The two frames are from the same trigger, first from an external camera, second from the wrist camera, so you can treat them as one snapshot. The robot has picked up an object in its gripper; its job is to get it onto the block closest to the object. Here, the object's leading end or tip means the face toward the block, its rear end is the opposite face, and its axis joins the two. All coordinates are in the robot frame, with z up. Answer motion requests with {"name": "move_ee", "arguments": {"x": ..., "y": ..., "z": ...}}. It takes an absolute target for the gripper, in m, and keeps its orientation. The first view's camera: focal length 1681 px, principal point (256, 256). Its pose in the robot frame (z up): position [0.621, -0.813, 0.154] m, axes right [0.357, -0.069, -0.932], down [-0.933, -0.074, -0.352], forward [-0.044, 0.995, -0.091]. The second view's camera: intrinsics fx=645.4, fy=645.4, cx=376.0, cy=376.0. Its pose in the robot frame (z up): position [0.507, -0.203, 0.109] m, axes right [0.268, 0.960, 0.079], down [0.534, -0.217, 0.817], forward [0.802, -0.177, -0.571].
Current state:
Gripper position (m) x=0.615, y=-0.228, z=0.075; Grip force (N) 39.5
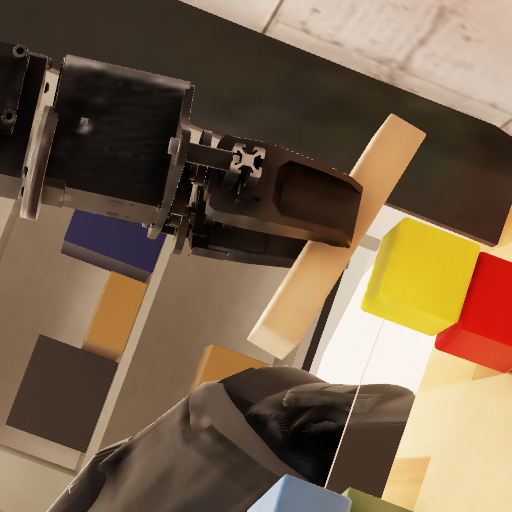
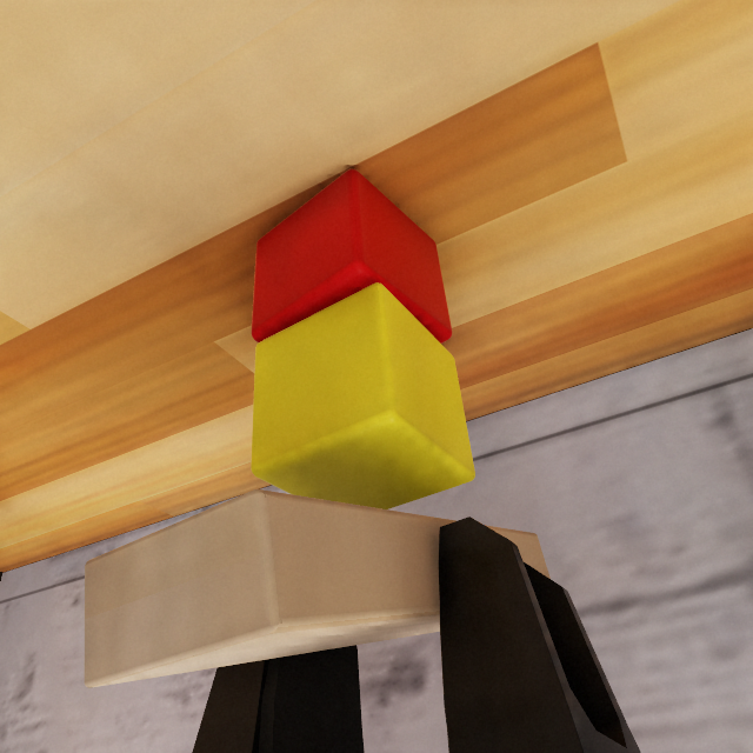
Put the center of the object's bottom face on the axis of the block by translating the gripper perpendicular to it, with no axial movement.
{"name": "move_ee", "arguments": {"x": 0.613, "y": -0.227, "z": 0.075}}

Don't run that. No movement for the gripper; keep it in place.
{"name": "move_ee", "arguments": {"x": 0.615, "y": -0.228, "z": 0.075}}
